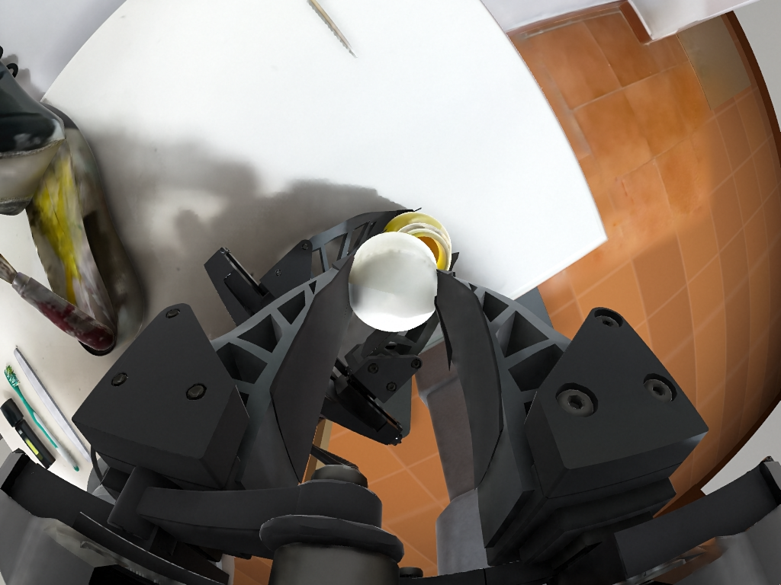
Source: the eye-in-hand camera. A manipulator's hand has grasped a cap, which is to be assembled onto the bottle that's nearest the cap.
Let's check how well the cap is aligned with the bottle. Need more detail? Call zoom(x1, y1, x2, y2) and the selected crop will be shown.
zoom(290, 180, 480, 370)
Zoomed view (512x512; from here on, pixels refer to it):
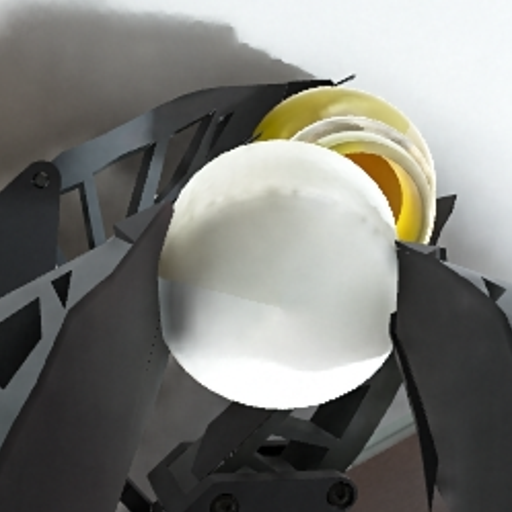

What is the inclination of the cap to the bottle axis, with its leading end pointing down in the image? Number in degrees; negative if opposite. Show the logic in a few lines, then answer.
Leading end at [281, 248]
10 mm back along its center line: [280, 282]
If it were straight, that would be at [285, 264]
The difference has a component of 18.6 px down in the image
At about 7.74 px/mm, that's 18.6 / 7.74 = 2.4 mm
Its rear end leans asin(2.4 / 10) = 14° that way, so its leading end points up in the image
So: -14

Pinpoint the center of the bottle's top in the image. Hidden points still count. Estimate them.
[356, 212]

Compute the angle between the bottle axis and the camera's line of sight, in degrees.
12 degrees

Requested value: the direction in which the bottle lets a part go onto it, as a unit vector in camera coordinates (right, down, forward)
[-0.04, -0.26, 0.96]

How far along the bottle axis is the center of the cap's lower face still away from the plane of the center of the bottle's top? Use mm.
Hard to tell from nearly end-on: about 16 to 32 mm. A look from the side would help.

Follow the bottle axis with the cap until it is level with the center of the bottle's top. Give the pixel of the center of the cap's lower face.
[273, 212]
